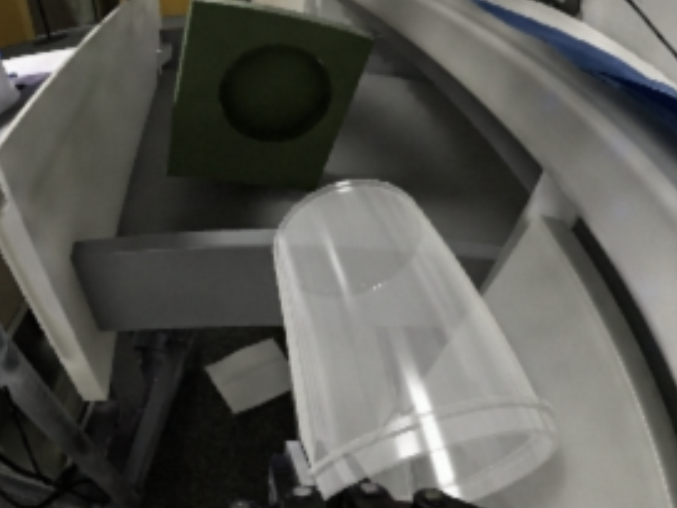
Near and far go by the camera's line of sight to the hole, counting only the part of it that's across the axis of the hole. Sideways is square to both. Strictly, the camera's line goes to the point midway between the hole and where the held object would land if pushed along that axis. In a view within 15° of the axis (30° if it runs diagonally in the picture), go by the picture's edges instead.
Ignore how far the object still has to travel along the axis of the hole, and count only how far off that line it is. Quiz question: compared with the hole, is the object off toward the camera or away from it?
Away from it
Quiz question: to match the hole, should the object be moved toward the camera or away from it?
Toward it
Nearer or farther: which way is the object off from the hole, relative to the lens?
Farther
